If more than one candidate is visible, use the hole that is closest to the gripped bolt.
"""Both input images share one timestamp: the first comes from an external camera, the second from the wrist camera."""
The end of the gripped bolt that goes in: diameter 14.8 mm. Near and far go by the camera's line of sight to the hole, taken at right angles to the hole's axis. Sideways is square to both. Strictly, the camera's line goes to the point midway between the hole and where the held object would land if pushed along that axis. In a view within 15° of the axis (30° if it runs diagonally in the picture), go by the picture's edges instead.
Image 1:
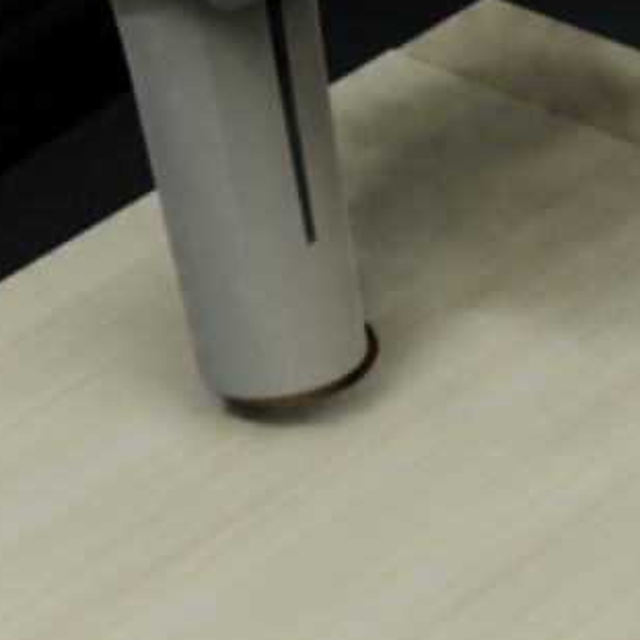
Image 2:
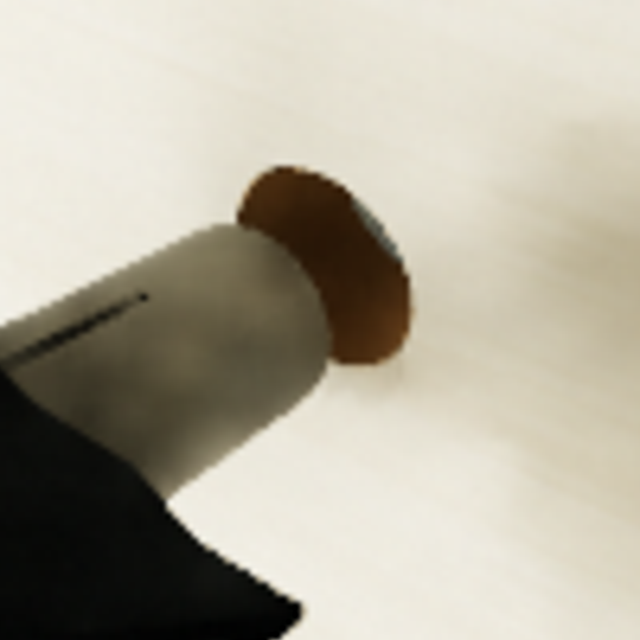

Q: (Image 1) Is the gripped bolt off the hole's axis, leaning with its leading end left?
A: no
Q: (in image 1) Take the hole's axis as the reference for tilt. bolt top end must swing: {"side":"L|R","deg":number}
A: {"side":"R","deg":2}
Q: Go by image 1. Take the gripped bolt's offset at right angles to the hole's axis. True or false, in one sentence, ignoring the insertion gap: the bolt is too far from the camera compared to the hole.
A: False, it is not too far from the camera.
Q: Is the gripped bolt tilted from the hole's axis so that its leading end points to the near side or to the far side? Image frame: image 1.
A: near side
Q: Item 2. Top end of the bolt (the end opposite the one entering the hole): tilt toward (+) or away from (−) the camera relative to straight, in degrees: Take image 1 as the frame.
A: -10°
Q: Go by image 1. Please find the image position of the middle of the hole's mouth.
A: x=287, y=354
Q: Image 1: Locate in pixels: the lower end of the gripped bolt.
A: x=283, y=364
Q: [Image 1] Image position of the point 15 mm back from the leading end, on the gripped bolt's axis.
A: x=252, y=200
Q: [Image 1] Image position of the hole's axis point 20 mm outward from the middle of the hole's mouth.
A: x=259, y=154
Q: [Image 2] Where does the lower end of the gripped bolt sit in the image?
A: x=248, y=317
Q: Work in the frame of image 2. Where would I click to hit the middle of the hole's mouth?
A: x=322, y=268
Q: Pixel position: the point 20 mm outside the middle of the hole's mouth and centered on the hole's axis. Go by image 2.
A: x=117, y=411
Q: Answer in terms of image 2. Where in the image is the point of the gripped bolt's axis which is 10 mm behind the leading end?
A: x=157, y=371
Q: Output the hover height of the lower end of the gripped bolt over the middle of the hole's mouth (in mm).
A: 3.1
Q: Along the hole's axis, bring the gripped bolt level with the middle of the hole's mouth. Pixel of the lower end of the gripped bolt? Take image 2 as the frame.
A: x=277, y=296
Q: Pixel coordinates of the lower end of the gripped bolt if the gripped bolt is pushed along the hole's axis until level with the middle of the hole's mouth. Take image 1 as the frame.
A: x=288, y=394
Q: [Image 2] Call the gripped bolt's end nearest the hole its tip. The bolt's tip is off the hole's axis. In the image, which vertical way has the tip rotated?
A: Down
